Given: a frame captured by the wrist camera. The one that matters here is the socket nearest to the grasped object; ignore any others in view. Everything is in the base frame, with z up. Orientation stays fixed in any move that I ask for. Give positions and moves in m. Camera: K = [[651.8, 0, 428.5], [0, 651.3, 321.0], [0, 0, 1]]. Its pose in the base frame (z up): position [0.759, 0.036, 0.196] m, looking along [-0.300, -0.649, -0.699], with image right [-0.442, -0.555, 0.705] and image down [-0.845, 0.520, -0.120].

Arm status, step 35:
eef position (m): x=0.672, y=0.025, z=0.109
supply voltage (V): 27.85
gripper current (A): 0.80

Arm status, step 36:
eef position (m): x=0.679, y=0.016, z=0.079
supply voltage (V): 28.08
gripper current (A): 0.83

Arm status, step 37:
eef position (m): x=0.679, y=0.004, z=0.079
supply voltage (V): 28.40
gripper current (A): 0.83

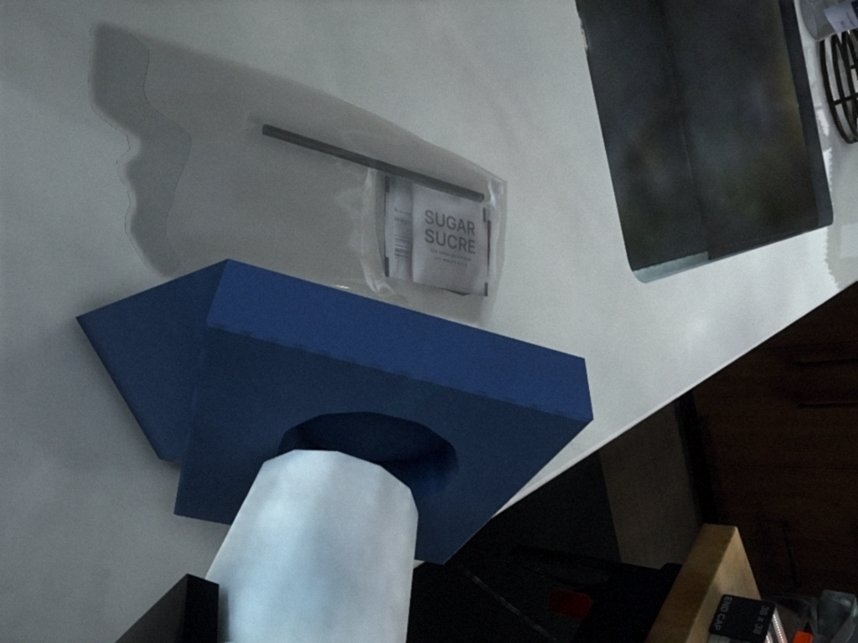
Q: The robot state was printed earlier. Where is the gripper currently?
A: x=0.679, y=0.004, z=0.079
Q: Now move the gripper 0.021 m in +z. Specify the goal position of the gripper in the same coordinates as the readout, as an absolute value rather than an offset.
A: x=0.679, y=0.004, z=0.100
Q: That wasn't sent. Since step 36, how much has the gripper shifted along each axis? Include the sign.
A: x=0.000, y=-0.012, z=0.000
